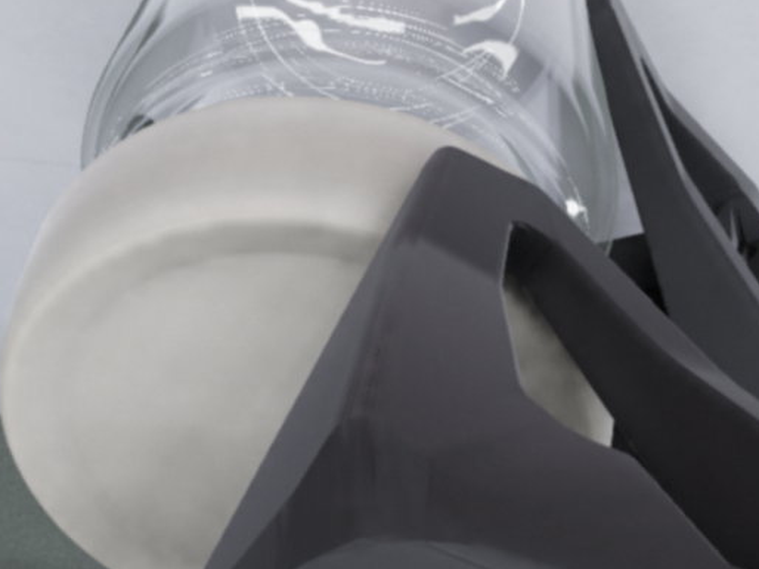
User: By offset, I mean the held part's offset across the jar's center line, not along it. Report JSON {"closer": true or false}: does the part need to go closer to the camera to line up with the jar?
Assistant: {"closer": true}
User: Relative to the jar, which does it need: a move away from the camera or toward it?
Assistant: toward
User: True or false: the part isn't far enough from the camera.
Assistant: False
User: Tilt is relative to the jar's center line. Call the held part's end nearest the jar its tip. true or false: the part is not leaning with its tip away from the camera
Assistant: false
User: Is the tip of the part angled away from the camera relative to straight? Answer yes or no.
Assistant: yes
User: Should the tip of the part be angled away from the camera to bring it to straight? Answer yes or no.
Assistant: no
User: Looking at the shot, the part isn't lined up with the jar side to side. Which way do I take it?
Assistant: Right
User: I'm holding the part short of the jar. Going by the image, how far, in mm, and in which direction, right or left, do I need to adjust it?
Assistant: 0.8 mm, right
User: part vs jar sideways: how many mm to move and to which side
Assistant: 0.8 mm, right
